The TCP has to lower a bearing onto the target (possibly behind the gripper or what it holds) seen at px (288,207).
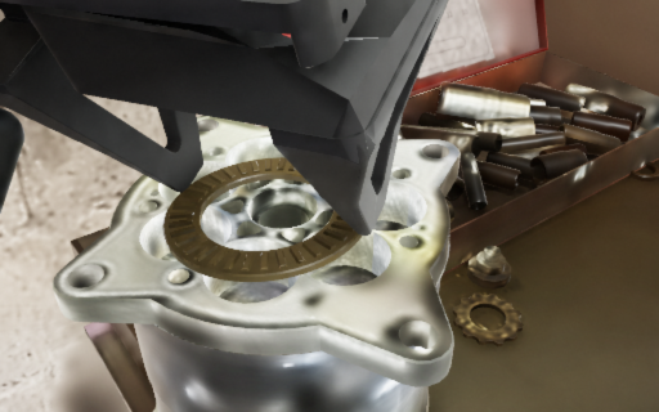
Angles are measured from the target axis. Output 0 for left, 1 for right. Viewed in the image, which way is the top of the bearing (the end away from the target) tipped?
0
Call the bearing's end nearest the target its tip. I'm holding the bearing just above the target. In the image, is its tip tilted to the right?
Yes
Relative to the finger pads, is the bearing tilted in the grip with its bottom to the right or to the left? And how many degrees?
Hard to tell from this view: somewhere between 12° left and 21° right. I'd look again from closer, or from another side.
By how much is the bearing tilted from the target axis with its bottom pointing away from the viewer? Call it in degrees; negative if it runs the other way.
-2
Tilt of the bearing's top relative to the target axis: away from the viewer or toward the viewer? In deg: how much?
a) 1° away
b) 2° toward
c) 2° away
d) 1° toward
c
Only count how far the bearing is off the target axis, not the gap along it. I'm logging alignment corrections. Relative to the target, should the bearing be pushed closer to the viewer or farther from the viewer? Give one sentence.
It should be pushed farther from the viewer.
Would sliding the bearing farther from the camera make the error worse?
No
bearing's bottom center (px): (267, 214)
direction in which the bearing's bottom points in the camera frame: [0.06, 0.83, 0.56]
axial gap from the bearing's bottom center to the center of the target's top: 12 mm
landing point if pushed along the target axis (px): (269, 242)
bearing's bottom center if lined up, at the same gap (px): (286, 180)
